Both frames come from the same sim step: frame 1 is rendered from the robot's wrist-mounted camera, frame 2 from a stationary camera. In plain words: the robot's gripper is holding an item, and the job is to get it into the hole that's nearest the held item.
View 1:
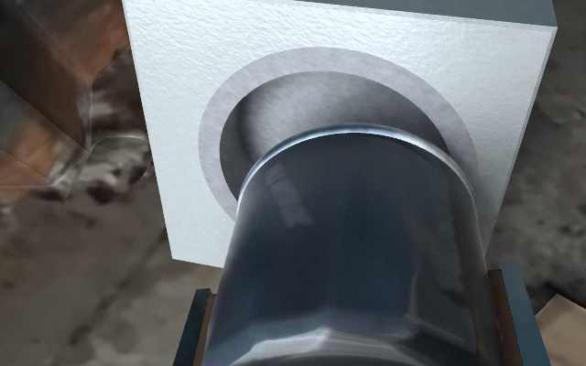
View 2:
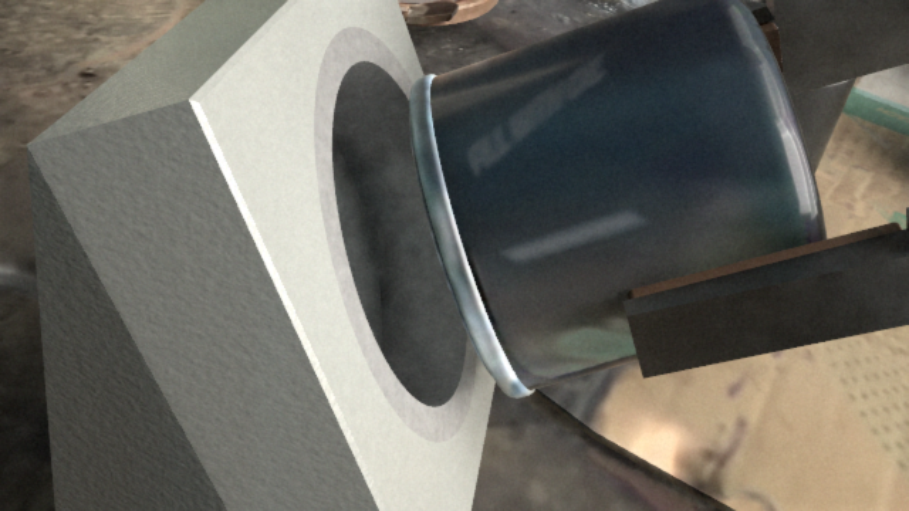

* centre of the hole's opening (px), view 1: (331, 174)
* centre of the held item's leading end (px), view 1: (354, 216)
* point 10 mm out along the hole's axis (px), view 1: (325, 197)
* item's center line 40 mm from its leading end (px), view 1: (351, 330)
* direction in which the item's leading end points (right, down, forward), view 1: [0.10, -0.63, 0.77]
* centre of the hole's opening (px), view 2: (408, 232)
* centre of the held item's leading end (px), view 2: (462, 240)
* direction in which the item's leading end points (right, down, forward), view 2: [-0.94, 0.29, 0.18]
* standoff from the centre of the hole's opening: 7.3 mm
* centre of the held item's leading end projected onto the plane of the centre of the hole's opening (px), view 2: (429, 247)
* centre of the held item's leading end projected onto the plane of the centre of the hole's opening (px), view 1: (358, 200)

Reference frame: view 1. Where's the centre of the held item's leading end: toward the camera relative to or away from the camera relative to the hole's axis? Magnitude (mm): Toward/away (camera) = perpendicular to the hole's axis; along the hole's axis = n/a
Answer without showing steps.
away, 7.2 mm

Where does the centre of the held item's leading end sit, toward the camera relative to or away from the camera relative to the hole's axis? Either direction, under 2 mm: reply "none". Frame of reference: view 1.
away

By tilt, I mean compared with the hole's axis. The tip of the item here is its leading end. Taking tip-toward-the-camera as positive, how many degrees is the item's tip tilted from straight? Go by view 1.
-3 degrees

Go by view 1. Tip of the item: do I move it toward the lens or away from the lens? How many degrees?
Toward the lens, 3°

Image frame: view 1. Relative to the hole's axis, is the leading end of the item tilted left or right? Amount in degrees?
left, 7 deg

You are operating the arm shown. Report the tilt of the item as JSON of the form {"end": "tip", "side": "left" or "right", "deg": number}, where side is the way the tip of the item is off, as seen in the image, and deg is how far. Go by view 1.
{"end": "tip", "side": "left", "deg": 7}

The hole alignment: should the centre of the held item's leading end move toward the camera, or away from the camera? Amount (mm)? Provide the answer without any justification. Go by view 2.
toward, 11.3 mm

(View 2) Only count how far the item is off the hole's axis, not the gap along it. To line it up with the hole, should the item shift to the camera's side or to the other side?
the camera's side
